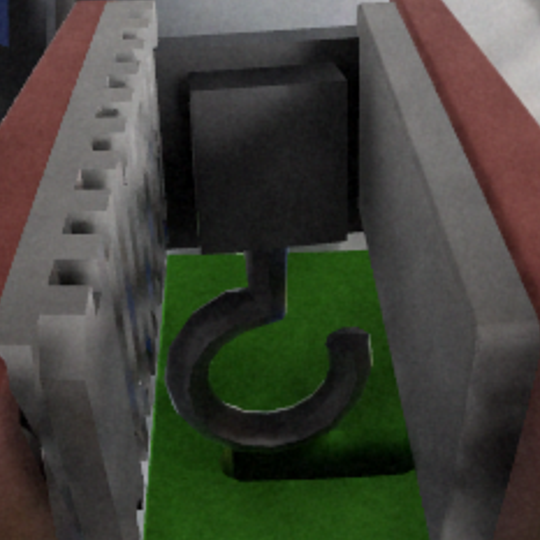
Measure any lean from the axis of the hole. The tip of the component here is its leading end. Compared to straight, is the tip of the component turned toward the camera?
Yes
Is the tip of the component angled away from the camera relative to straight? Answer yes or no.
no
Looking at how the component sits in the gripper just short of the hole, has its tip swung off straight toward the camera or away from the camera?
Its tip has swung 17° toward the camera.
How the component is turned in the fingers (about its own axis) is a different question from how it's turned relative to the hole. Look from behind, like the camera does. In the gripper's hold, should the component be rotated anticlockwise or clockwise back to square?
It should be rotated clockwise by 6 degrees.
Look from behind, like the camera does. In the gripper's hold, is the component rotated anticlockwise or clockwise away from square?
It's rotated anticlockwise by 6 degrees.
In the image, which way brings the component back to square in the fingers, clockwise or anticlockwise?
clockwise
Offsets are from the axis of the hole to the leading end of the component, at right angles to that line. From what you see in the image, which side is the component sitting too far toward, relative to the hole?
The left
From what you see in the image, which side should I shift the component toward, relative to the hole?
The right
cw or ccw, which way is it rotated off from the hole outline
ccw
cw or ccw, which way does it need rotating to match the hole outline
cw
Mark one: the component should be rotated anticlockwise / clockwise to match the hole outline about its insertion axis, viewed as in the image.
clockwise
